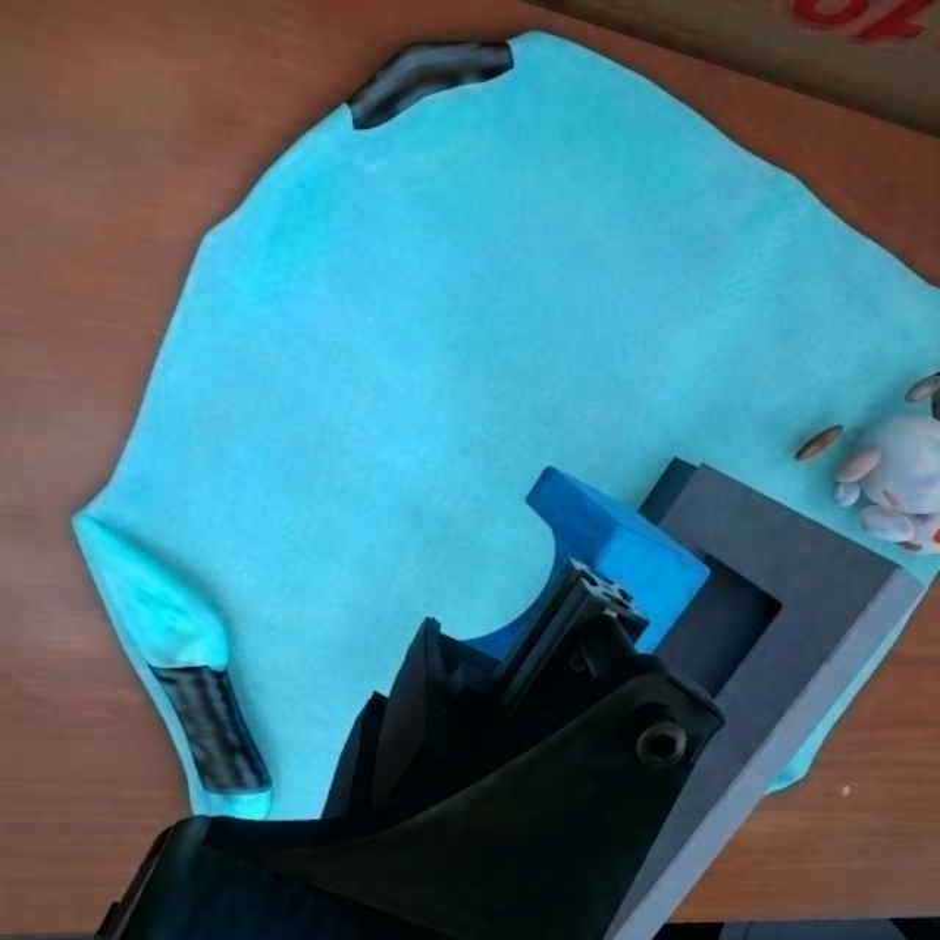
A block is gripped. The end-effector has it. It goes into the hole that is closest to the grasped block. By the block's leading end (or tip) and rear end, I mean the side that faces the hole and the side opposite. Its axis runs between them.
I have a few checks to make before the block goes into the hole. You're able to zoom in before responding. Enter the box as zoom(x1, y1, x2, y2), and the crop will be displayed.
zoom(450, 450, 940, 940)
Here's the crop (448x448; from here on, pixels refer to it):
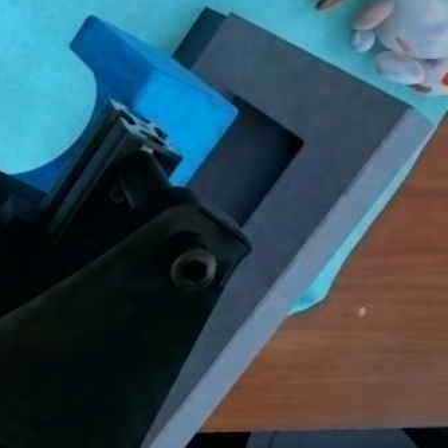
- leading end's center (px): (133, 172)
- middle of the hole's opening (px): (195, 197)
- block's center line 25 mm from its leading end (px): (62, 147)
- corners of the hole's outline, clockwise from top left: (217, 81), (306, 141), (169, 325), (106, 241)
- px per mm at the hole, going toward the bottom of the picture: 3.6
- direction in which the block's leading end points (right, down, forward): [0.77, 0.38, 0.52]
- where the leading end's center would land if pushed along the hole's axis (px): (195, 194)

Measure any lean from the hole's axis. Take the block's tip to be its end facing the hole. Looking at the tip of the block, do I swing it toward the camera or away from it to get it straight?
Away

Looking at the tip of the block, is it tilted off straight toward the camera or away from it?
Toward

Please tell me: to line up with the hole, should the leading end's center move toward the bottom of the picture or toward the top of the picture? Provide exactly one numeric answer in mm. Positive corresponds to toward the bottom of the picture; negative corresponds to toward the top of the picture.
0.7

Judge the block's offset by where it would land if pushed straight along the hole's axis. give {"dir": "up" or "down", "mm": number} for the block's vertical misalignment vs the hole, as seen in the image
{"dir": "up", "mm": 0.7}

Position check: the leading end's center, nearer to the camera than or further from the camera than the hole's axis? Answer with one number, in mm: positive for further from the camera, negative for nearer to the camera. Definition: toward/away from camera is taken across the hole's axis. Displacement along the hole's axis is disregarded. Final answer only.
0.1

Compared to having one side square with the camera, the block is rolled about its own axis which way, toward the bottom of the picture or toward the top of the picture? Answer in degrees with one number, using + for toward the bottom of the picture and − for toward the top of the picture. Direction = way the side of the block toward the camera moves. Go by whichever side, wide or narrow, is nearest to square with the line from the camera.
24

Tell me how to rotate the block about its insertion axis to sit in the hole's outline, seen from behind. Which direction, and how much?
Counterclockwise, 2 degrees

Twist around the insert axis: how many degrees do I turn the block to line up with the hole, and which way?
2°, counterclockwise
